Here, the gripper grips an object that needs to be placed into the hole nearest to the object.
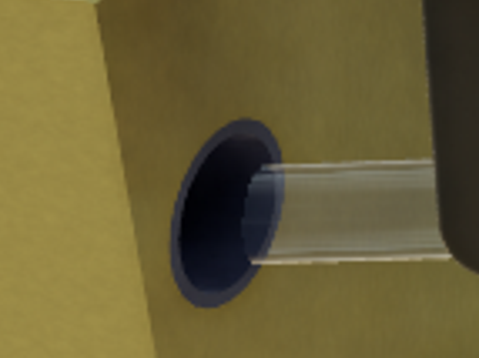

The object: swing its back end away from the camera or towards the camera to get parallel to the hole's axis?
Towards

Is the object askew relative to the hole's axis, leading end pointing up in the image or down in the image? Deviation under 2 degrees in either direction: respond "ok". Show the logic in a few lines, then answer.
Leading end at [260, 214]
10 mm back along its center line: [402, 209]
If it were straight, that would be at [391, 228]
The difference has a component of 20.2 px up in the image
At about 14.83 px/mm, that's 20.2 / 14.83 = 1.4 mm
Its back end leans asin(1.4 / 10) = 8° that way, so its leading end points down in the image
Final answer: Down

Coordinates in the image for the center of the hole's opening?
[228, 213]

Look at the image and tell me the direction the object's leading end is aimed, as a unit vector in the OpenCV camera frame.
[-0.94, 0.01, 0.34]

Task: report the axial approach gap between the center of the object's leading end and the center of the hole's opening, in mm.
2.4 mm

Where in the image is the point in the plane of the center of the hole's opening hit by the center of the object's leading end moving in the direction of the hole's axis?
[229, 211]

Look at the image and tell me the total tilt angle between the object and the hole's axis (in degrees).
14 degrees
